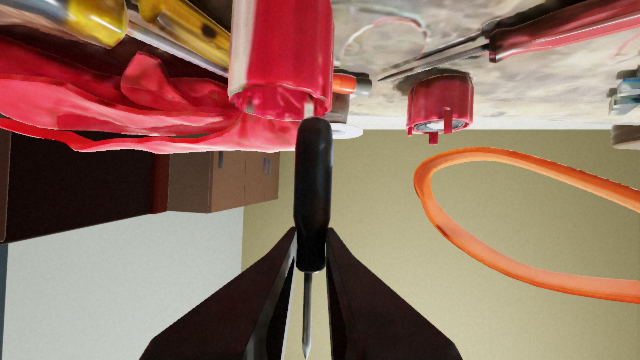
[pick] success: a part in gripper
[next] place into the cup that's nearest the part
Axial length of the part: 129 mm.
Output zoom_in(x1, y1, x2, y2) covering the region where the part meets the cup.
zoom_in(160, 20, 420, 280)
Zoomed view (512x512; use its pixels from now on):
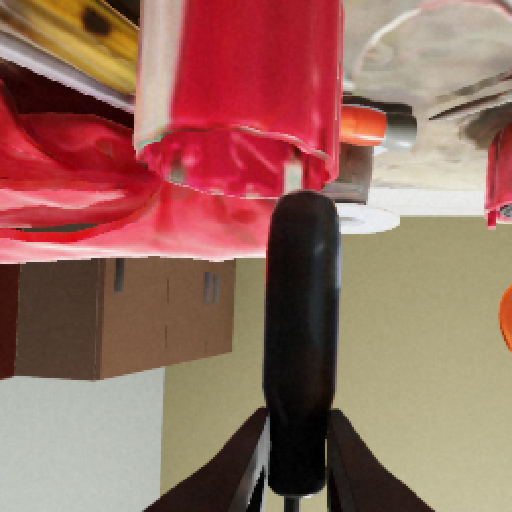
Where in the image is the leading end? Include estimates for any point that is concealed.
(305,194)
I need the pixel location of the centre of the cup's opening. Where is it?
(240,170)
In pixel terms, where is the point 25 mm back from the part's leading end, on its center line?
(303,284)
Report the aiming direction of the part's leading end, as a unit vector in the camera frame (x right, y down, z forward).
[0.03, -1.00, 0.02]
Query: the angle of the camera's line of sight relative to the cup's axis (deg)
70.9
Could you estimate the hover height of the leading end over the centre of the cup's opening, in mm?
3
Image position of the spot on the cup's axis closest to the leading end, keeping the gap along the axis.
(239,181)
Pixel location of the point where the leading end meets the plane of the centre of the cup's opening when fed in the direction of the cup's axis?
(306,184)
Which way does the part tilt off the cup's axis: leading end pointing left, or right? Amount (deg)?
0.5° left
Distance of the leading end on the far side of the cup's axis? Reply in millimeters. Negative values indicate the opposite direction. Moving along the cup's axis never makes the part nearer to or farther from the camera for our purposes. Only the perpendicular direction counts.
+7
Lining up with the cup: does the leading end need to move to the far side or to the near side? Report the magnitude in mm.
7 mm to the near side
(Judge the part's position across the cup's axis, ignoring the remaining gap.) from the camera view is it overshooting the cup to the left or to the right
to the right
